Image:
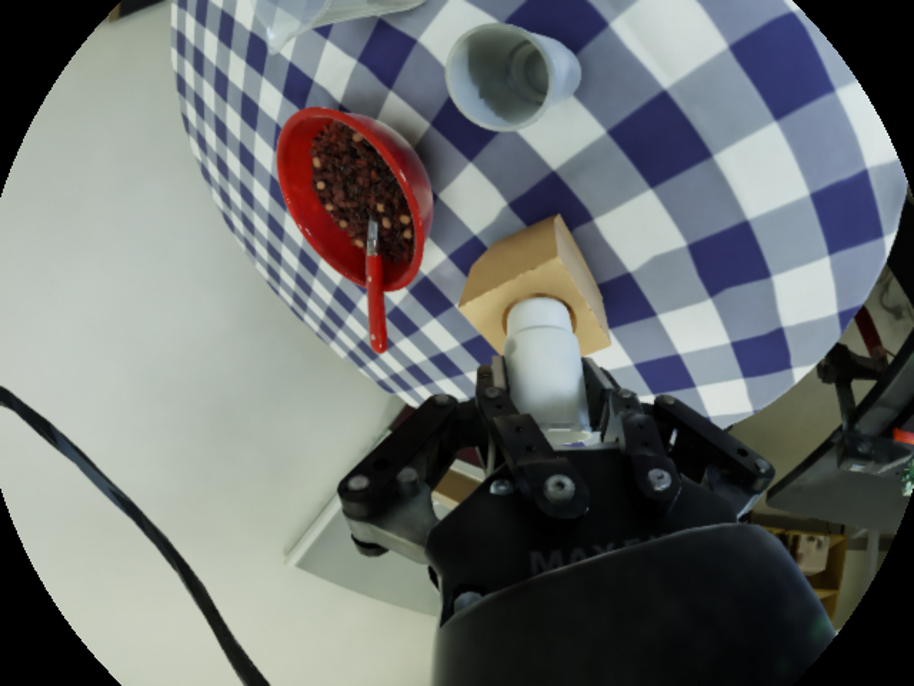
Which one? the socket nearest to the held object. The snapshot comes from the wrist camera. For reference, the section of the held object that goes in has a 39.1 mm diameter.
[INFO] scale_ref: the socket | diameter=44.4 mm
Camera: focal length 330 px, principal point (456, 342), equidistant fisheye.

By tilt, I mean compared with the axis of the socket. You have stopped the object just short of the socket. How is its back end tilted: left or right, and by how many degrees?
Right, 5.7°
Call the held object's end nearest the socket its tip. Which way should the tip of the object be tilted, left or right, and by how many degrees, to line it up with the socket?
Right, 5.7 degrees
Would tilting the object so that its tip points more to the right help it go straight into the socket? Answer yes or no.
yes
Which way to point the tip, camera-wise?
Away from the camera.
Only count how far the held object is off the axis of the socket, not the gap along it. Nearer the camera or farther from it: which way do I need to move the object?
Farther from it.
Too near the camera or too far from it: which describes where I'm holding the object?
Too near the camera.
